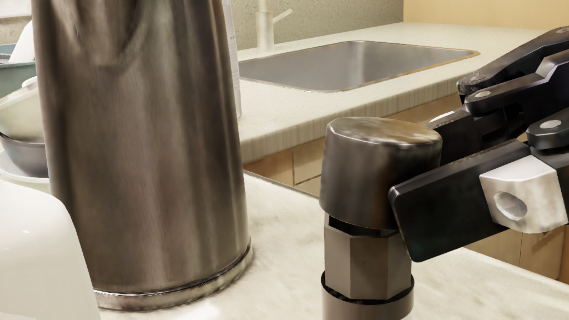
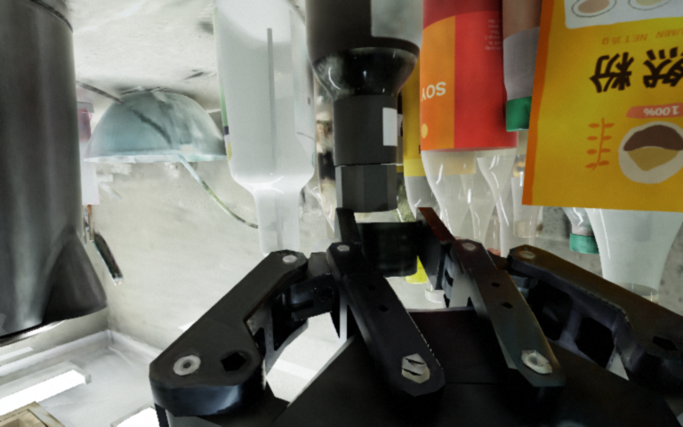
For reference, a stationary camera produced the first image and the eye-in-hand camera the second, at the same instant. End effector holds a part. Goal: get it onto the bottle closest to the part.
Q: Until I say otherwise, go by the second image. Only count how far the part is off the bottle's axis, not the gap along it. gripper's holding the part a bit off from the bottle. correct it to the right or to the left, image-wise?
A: to the left
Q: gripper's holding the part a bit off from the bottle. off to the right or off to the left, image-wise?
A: to the right
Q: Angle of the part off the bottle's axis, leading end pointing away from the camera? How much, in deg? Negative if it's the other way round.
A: 7
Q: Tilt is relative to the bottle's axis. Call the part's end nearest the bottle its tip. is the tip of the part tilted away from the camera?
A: yes
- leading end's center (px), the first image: [374, 208]
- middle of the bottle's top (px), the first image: [367, 218]
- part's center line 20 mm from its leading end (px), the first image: [383, 143]
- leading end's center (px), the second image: [381, 222]
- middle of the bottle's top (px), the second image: [366, 209]
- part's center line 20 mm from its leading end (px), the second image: [382, 264]
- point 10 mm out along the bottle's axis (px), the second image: [367, 230]
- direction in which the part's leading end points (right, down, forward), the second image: [-0.02, -1.00, 0.02]
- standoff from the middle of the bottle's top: 0.63 cm
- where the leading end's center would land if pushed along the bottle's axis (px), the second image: [381, 209]
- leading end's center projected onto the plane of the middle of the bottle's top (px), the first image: [374, 227]
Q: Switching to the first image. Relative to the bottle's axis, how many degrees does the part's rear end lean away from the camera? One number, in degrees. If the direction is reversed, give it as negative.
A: 3
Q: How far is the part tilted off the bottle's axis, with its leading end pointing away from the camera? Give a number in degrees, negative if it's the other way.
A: -3
